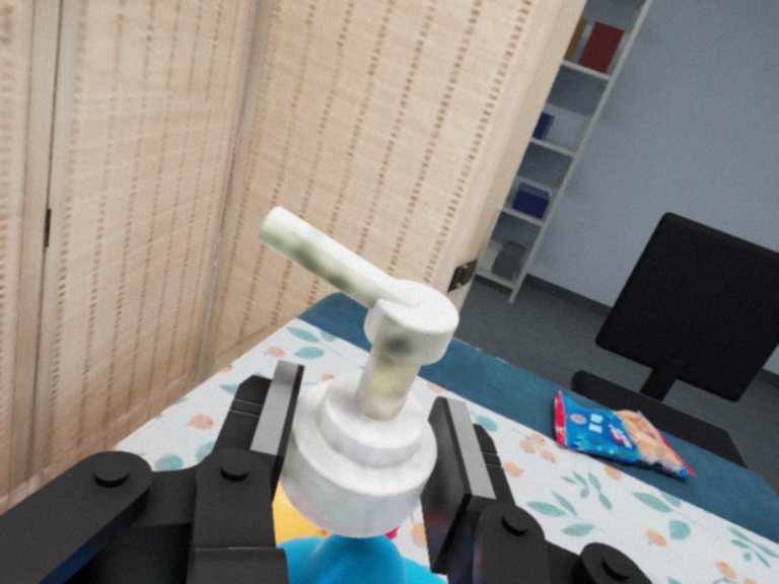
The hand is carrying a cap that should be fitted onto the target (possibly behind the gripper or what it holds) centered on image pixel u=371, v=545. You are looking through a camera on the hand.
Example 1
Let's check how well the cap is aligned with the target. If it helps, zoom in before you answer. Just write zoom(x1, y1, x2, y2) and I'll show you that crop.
zoom(60, 184, 460, 584)
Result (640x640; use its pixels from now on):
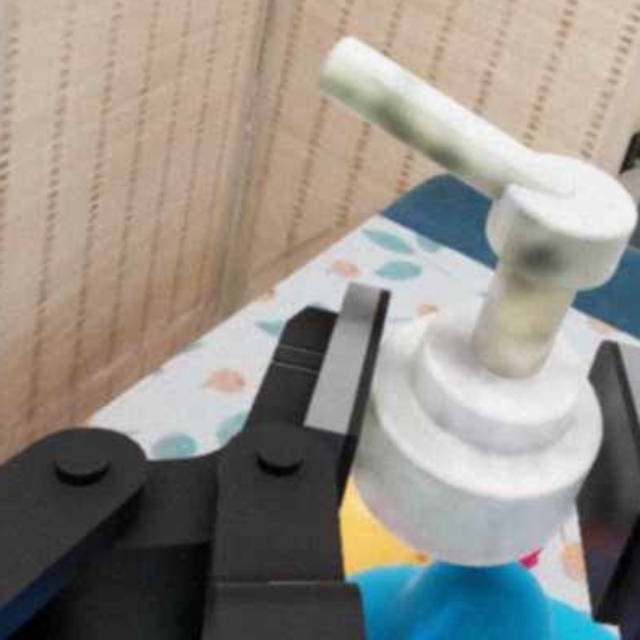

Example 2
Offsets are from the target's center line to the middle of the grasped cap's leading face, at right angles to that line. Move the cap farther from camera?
Yes

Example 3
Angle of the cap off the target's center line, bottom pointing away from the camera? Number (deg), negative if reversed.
7

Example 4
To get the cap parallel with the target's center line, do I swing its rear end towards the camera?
No

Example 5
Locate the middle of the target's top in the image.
[498, 578]

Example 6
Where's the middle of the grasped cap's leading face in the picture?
[461, 463]

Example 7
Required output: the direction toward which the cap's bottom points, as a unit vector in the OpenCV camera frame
[-0.31, 0.82, 0.49]

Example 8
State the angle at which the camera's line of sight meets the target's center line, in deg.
44

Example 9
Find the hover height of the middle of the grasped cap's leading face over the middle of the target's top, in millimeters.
33.0

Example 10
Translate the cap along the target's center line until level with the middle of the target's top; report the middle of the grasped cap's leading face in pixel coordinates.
[406, 607]

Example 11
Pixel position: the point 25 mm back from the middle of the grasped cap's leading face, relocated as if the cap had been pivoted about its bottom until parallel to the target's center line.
[509, 336]
